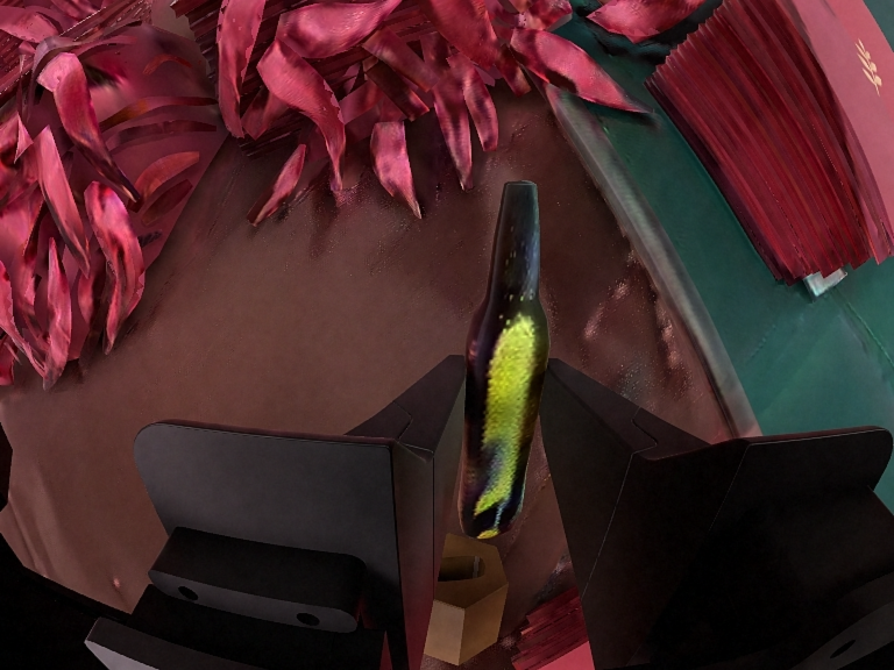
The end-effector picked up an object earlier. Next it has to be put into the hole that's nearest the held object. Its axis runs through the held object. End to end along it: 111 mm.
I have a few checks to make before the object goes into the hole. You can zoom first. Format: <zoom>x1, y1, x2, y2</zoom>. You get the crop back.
<zoom>270, 290, 650, 670</zoom>
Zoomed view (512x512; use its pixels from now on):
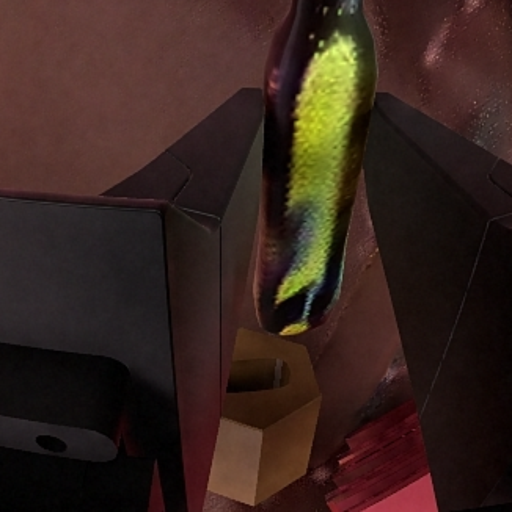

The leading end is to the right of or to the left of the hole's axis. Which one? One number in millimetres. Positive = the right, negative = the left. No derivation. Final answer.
8.9

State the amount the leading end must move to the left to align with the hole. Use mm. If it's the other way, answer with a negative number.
8.9

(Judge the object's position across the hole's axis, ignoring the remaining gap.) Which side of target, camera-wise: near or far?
Far.

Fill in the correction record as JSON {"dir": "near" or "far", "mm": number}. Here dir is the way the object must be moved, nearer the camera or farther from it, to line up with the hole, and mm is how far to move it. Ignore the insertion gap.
{"dir": "near", "mm": 2.4}

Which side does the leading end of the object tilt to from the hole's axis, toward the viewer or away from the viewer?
away

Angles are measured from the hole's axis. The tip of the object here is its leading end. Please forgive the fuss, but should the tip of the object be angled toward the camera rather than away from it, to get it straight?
Yes

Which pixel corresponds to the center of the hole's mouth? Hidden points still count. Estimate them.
(251, 375)

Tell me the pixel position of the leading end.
(291, 327)

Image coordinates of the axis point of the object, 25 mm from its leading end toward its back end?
(300, 265)

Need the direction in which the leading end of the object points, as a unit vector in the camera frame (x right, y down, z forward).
[-0.01, 0.84, 0.54]

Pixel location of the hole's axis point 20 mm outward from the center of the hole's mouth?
(255, 320)

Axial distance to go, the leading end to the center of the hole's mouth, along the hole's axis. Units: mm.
16.4 mm

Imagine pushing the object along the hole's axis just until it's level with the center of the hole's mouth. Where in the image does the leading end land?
(285, 371)

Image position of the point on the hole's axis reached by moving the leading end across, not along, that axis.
(254, 330)

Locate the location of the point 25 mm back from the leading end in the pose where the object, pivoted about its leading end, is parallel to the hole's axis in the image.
(301, 246)
